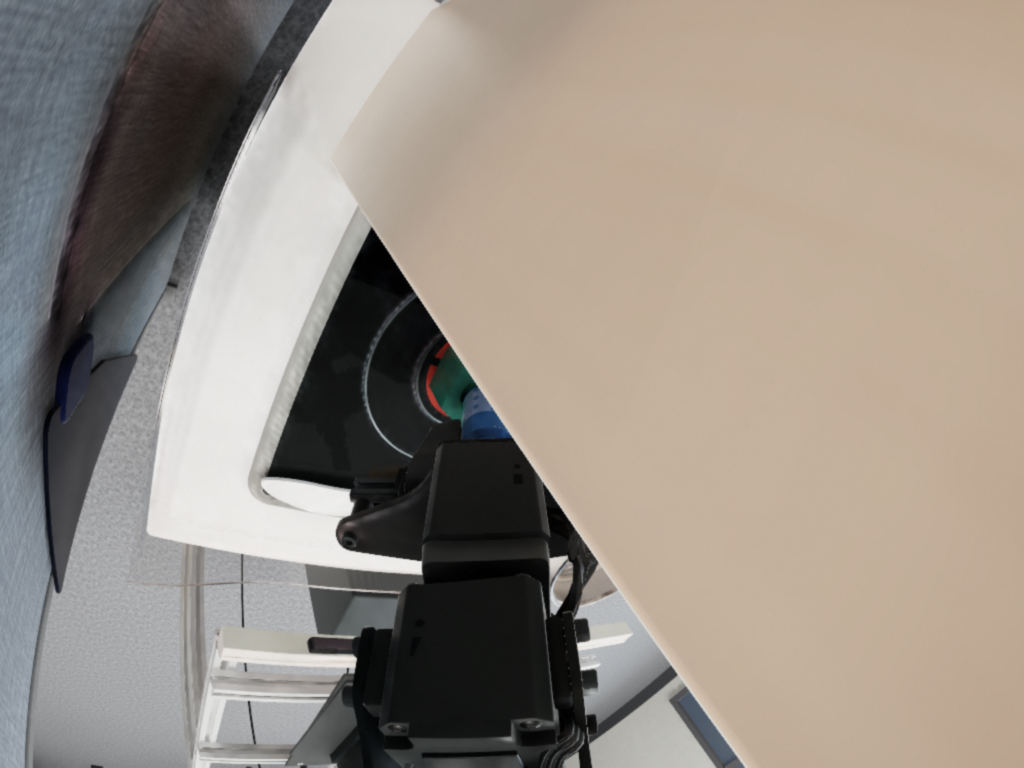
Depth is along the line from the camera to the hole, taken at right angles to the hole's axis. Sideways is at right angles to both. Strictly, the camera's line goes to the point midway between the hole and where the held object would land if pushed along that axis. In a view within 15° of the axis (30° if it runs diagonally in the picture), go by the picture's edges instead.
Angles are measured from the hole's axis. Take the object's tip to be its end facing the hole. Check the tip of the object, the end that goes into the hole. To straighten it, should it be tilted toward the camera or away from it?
Toward the camera
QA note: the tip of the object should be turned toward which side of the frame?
Left
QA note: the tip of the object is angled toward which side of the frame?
Right
